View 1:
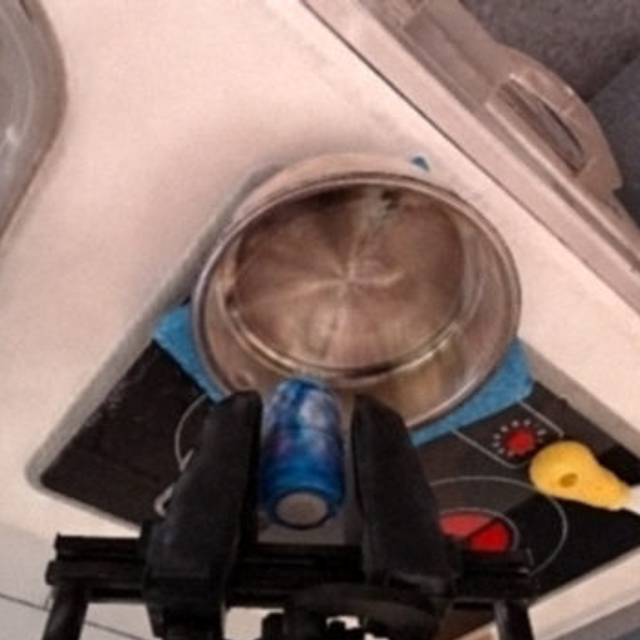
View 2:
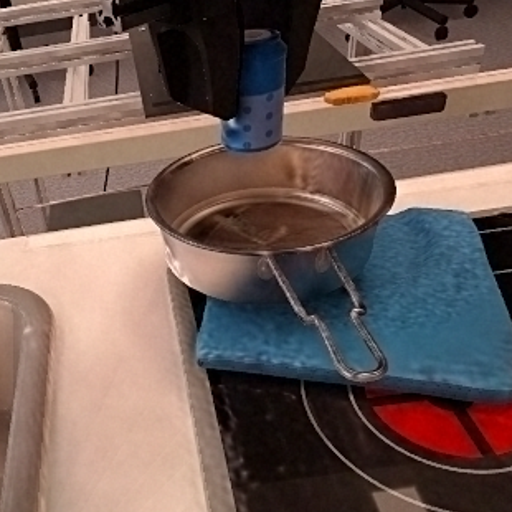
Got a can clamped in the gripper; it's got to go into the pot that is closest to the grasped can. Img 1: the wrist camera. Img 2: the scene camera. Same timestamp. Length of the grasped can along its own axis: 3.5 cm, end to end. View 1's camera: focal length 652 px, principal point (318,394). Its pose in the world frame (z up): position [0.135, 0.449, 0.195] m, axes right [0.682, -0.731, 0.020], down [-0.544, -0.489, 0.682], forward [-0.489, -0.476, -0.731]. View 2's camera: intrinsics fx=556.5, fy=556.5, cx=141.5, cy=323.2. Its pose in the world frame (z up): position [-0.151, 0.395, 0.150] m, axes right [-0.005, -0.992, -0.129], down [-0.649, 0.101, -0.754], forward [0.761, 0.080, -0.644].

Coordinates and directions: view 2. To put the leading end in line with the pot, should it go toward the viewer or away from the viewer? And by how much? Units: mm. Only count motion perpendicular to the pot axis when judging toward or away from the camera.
Away, 16 mm

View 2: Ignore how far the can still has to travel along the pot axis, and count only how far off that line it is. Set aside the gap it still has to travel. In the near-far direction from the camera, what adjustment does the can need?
Move it farther from the camera.

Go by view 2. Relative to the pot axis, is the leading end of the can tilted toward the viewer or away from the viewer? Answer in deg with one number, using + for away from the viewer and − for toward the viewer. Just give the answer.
+0.6

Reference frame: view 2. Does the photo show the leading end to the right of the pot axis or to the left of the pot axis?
Left

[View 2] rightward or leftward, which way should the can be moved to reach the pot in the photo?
rightward
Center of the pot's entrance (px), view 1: (354,330)
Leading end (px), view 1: (302,406)
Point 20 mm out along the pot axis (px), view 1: (359,375)
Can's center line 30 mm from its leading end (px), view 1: (301,494)
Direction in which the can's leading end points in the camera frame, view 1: [-0.01, -0.69, 0.72]
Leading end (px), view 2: (251,140)
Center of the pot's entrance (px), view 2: (264,185)
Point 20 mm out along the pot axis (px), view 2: (264,137)
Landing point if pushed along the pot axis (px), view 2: (251,205)
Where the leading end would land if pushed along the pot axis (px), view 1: (302,347)

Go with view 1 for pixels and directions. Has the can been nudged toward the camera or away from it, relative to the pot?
Away from it

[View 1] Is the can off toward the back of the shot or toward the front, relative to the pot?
Toward the back
